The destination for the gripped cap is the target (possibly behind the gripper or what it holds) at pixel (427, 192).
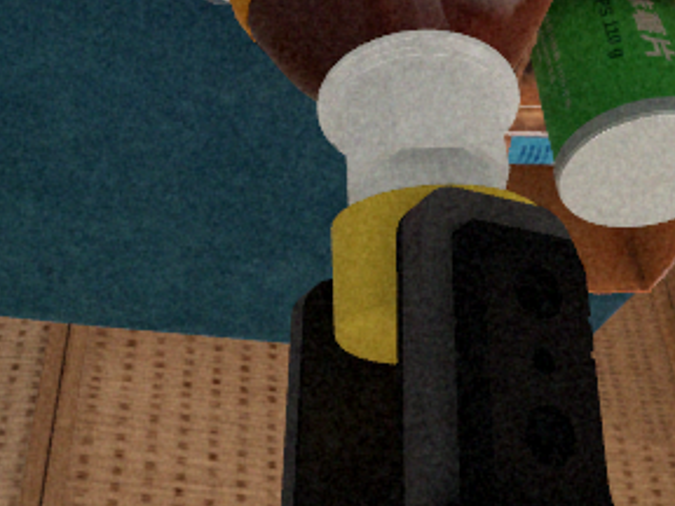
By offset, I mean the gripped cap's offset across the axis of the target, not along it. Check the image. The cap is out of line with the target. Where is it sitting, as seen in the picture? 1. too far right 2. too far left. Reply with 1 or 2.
1
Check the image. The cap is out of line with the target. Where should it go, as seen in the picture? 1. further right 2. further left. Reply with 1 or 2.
2
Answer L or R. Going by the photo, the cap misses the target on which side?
R
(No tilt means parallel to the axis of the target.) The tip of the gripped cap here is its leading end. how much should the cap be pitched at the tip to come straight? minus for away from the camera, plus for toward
-13.0°
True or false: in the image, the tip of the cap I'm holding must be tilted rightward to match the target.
False
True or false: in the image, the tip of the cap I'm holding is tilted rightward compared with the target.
True
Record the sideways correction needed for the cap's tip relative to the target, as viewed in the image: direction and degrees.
Left, 2.8°
